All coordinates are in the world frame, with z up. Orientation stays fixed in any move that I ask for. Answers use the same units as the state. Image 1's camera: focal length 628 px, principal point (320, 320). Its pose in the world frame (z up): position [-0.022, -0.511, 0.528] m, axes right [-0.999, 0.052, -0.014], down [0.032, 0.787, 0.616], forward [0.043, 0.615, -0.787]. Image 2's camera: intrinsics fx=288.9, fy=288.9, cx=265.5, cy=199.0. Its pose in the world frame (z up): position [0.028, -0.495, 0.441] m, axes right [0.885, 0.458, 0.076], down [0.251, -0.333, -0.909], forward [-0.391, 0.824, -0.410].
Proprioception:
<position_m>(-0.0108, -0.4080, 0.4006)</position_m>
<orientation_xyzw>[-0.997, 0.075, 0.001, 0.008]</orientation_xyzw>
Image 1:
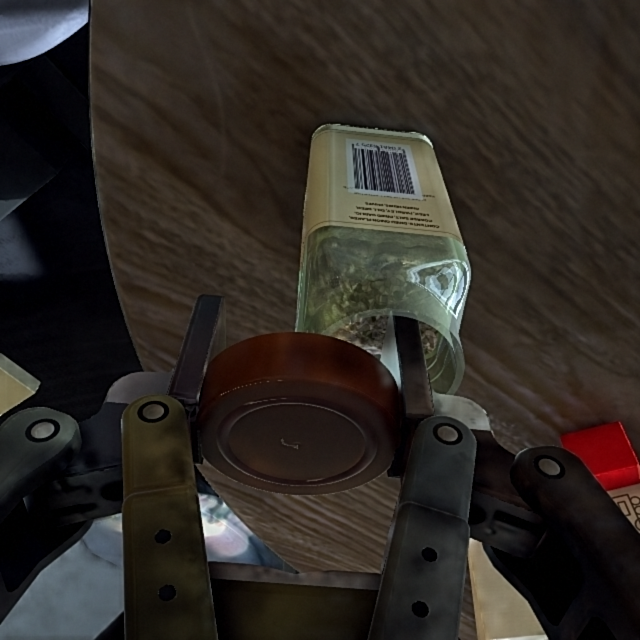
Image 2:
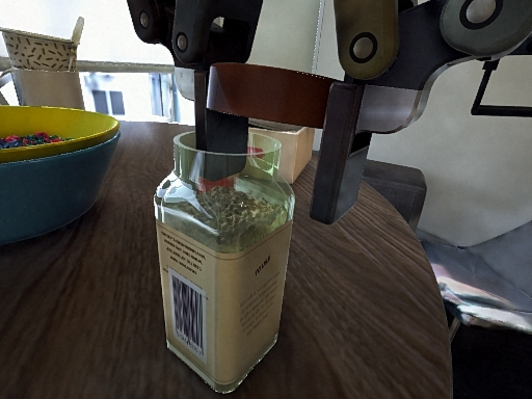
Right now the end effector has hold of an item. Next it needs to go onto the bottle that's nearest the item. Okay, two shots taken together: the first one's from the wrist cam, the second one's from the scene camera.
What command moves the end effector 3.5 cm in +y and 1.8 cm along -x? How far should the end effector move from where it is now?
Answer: (-0.0180, 0.0350, 0.0000)
